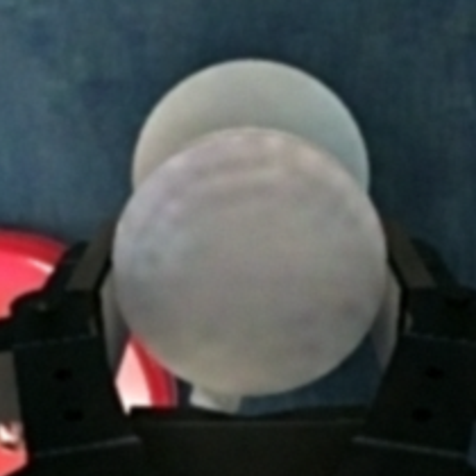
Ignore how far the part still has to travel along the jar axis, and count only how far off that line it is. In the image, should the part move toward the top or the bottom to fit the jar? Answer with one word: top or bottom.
top
